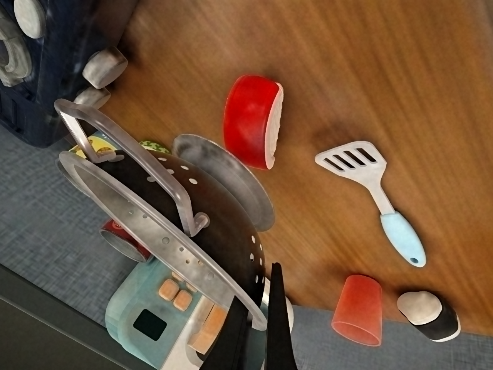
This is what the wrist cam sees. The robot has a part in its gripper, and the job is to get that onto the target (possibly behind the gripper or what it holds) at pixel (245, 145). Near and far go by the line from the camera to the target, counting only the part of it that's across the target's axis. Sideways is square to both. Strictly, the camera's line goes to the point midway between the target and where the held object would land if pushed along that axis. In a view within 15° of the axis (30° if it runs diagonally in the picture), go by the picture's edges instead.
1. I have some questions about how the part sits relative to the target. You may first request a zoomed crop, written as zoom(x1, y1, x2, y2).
zoom(140, 70, 330, 260)
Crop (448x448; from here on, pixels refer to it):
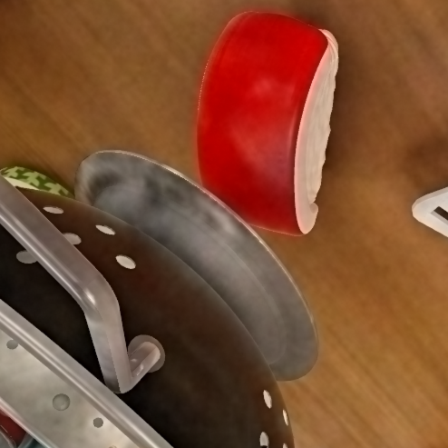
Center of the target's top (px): (248, 177)
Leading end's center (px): (191, 275)
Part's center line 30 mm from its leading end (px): (87, 390)
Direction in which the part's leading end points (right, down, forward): [0.57, -0.68, 0.47]
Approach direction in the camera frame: [0.42, -0.68, 0.60]
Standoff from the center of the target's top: 34 mm
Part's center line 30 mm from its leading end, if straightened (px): (106, 395)
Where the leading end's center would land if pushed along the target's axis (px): (261, 176)
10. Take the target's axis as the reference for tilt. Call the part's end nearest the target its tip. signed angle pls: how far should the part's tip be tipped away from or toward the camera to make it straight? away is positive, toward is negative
+9.4°
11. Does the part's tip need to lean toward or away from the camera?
It needs to lean away from the camera.
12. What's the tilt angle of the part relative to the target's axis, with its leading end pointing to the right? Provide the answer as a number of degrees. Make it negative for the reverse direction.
6.2
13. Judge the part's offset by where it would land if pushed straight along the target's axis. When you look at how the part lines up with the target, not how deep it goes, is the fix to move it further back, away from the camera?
Yes
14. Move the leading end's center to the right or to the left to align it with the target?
Left
